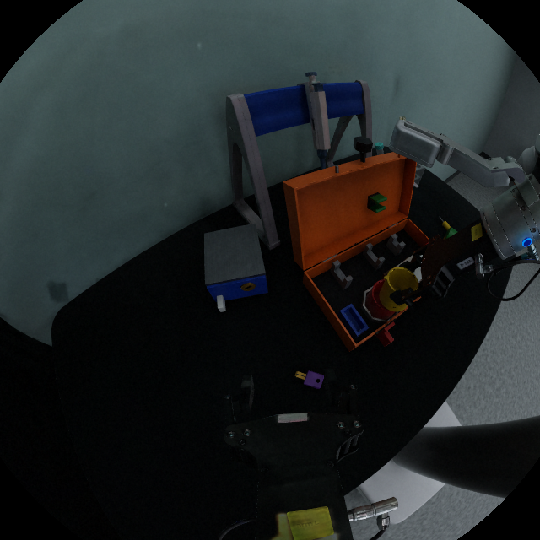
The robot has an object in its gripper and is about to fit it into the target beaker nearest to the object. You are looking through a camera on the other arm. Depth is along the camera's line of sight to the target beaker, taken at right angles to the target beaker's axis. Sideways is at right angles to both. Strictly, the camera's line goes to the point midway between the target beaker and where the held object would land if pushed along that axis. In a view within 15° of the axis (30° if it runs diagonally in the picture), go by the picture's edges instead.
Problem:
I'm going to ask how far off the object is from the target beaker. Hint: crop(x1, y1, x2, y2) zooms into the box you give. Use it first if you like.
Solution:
crop(360, 240, 460, 340)
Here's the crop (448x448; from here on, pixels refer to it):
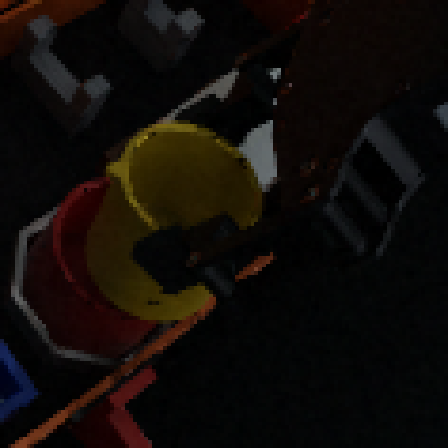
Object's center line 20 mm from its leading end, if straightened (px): [175, 232]
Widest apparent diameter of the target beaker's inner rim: 141 px
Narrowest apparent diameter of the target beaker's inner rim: 117 px
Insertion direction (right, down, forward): [0.06, 0.53, 0.84]
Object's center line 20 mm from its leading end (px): [170, 226]
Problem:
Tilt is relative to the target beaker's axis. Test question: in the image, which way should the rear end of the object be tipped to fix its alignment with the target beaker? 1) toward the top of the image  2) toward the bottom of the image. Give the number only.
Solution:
2
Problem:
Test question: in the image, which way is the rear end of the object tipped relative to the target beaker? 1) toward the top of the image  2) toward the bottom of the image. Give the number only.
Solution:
1
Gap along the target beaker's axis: 14.7 mm
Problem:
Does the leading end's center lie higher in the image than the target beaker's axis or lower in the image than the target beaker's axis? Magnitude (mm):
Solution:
10.1 mm lower
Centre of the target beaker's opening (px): [125, 246]
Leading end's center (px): [151, 260]
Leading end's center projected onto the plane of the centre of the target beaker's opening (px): [134, 278]
